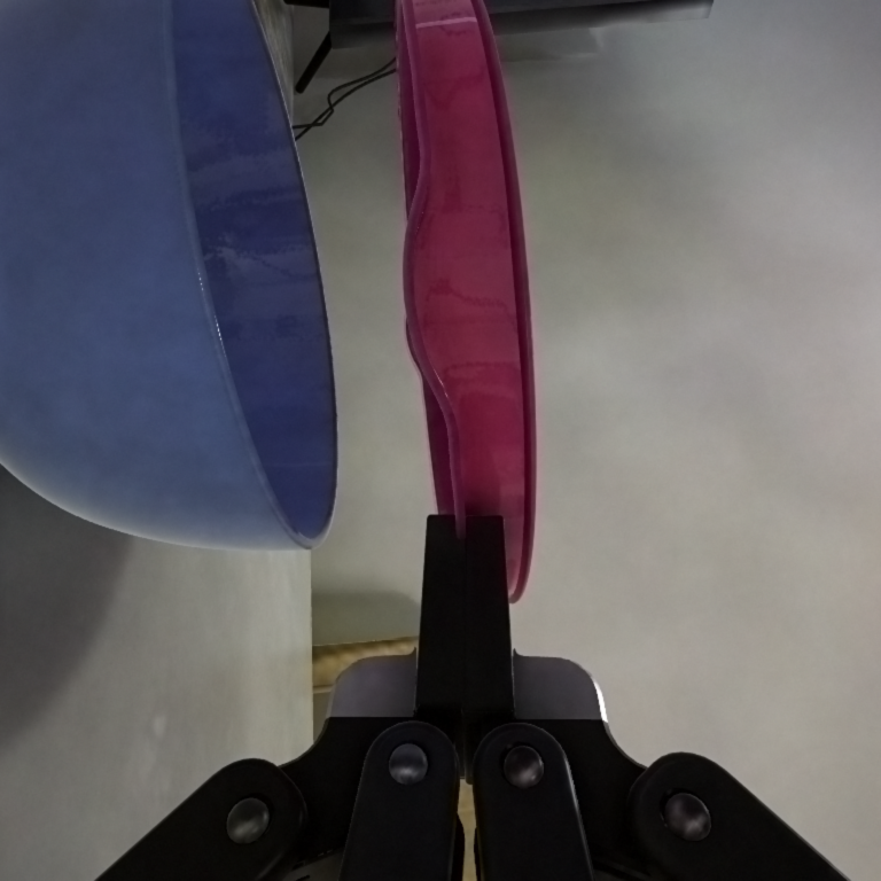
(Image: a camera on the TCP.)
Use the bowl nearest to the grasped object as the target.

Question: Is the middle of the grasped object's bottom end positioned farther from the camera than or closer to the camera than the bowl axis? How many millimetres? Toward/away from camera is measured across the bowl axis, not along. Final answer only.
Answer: Farther, 8.5 mm
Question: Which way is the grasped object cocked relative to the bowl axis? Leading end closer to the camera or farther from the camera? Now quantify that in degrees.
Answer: Closer, 0.4°
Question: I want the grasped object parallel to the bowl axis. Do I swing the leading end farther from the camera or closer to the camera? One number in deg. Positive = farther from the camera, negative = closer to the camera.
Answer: +0.4
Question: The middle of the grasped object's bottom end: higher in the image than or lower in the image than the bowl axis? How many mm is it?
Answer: Lower, 19.1 mm
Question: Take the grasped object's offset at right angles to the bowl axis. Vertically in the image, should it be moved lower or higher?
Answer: Higher
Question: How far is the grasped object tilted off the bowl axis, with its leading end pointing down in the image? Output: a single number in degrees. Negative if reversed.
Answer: -1.5
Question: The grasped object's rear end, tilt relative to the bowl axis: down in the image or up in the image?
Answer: Down
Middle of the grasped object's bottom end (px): (403, 326)
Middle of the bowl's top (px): (287, 269)
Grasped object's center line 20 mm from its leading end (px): (472, 319)
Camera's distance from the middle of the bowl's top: 17.5 cm
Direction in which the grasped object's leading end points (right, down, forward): [-0.99, 0.10, -0.04]
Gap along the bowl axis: 28.8 mm
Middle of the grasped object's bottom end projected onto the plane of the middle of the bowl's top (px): (304, 338)
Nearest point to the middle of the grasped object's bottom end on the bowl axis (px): (394, 256)
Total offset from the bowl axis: 20.9 mm
